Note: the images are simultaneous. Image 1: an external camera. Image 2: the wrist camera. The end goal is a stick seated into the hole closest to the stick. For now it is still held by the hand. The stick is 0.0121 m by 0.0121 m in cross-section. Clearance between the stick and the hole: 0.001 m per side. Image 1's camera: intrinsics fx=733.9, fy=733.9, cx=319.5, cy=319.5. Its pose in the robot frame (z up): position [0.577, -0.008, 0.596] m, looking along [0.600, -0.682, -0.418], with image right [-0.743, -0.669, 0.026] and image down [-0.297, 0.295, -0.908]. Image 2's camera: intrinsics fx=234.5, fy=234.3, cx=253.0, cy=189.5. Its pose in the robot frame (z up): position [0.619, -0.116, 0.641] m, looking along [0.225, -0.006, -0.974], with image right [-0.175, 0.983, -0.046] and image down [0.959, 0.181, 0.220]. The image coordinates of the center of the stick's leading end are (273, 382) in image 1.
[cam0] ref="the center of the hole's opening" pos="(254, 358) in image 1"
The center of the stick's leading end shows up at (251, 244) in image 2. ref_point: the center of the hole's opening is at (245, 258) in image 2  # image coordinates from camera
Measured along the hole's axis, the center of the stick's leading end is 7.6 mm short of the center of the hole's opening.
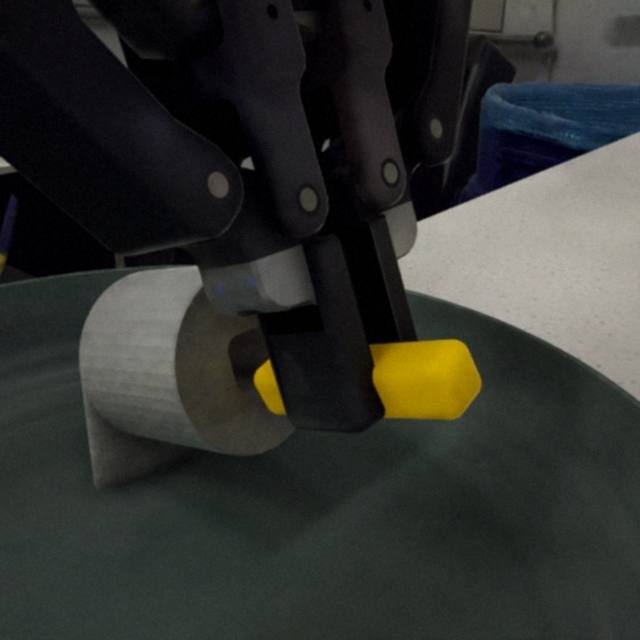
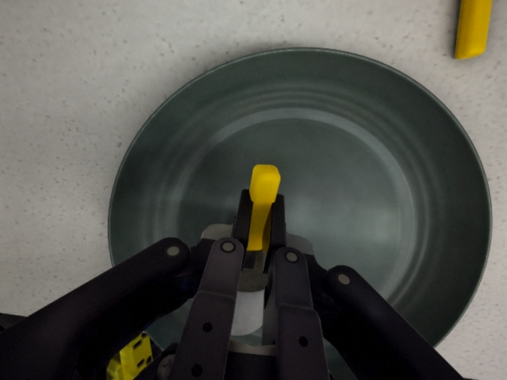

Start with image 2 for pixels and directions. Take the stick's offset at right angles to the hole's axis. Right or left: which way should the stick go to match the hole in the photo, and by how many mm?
Left, 2.2 mm

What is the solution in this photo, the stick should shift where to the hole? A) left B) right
A

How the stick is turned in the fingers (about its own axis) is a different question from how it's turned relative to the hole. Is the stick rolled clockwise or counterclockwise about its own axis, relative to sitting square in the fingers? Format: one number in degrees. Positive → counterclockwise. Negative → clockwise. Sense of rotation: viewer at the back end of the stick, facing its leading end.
13.6

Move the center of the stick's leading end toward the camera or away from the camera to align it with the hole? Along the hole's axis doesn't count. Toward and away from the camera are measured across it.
toward

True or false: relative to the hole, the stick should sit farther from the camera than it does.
False

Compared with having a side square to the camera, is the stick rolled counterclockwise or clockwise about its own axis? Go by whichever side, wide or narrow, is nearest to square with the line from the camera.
counterclockwise

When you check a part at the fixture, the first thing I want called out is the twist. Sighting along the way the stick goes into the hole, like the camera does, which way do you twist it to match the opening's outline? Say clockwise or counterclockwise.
clockwise

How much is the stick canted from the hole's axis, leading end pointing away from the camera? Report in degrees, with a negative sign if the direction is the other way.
4.5
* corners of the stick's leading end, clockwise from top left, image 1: (246, 376), (277, 348), (298, 387), (268, 416)
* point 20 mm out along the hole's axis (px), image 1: (314, 362)
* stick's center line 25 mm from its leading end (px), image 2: (258, 213)
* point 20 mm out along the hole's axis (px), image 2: (249, 233)
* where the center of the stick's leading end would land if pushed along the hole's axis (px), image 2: (249, 253)
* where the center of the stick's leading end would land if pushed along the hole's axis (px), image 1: (251, 380)
